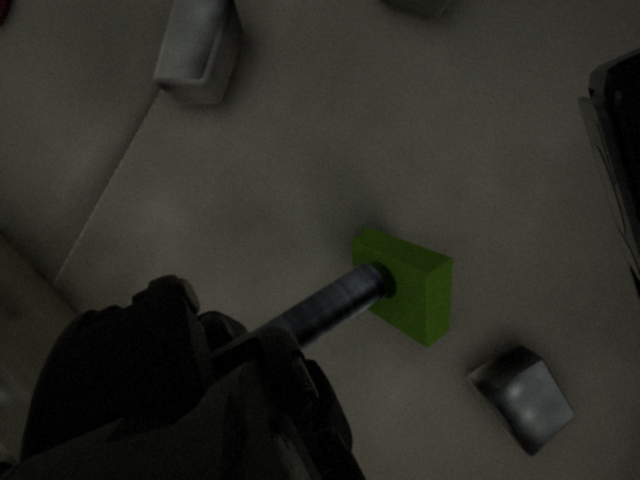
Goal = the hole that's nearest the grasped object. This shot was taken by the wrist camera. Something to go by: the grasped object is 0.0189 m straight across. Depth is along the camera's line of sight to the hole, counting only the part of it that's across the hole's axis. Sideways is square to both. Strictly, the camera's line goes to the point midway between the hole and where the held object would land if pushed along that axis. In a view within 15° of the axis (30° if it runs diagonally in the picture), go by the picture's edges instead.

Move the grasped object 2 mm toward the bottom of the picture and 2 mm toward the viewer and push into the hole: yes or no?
No. That move goes the wrong way. Swing the grasped object's tail end 3 degrees toward the top of the picture and 10 degrees toward the viewer, pivoting on its leading end. Move the grasped object 2 mm toward the bottom of the picture and 2 mm away from the viewer. Then slide it straight in.
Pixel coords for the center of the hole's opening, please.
(381, 279)
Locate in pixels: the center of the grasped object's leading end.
(376, 277)
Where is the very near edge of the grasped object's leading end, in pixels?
(383, 274)
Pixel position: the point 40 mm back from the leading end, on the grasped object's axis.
(305, 322)
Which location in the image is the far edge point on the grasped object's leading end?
(369, 281)
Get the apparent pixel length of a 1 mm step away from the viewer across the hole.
1.2
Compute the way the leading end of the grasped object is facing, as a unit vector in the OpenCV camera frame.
[0.83, -0.46, 0.32]
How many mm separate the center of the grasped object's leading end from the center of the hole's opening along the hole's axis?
4 mm
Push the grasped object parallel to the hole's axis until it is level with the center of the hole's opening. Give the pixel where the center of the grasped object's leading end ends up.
(381, 274)
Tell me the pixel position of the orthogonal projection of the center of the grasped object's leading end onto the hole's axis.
(375, 282)
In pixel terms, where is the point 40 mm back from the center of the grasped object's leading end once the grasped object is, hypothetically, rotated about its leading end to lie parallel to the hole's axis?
(307, 316)
